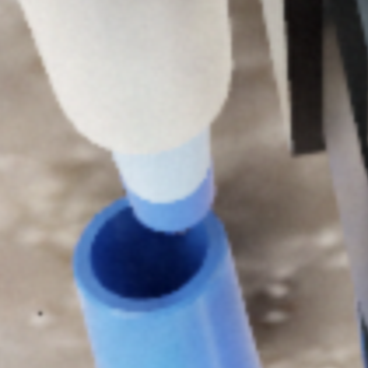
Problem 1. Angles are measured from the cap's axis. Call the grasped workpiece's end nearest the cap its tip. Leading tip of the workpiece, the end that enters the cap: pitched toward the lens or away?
Away
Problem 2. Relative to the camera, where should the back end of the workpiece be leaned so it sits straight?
Away from the camera
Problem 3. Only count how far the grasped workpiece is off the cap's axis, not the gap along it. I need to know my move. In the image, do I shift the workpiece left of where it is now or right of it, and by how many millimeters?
Left of it, 3.3 mm
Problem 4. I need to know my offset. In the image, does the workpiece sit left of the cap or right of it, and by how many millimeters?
Right of it, 3.3 mm
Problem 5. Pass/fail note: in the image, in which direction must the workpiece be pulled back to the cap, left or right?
Left
